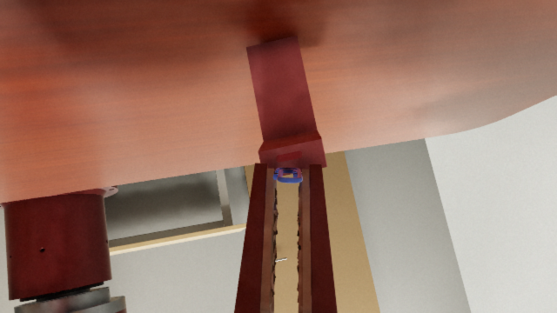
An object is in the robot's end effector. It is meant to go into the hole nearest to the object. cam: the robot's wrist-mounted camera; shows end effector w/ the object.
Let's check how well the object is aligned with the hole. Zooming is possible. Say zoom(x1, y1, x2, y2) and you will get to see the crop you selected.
zoom(230, 100, 330, 200)
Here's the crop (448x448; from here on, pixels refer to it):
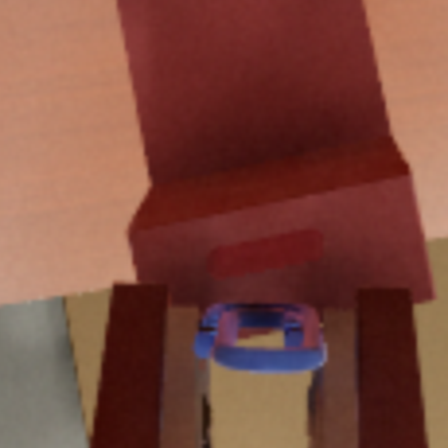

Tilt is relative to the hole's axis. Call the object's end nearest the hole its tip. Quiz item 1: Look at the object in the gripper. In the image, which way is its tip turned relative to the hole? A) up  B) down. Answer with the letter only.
B

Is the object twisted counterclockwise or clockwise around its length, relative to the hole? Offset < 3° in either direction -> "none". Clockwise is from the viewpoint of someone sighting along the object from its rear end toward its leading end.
clockwise

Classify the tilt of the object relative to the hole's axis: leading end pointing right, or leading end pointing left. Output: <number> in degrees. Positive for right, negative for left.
0

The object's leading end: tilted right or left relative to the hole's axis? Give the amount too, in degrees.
0°

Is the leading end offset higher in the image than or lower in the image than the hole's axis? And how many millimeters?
3.5 mm lower

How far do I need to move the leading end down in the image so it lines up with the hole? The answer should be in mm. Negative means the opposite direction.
-3.5

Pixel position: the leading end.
(262, 310)

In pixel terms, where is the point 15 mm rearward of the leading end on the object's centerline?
(260, 333)

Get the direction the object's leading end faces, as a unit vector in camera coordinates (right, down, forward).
[0.03, -0.07, 1.00]

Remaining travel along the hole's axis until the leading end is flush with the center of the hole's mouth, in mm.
Hard to tell from nearly end-on: probably 0 to 14 mm. A side view would help.

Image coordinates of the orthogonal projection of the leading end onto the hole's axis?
(264, 261)

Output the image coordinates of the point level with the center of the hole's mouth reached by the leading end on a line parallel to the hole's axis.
(262, 301)
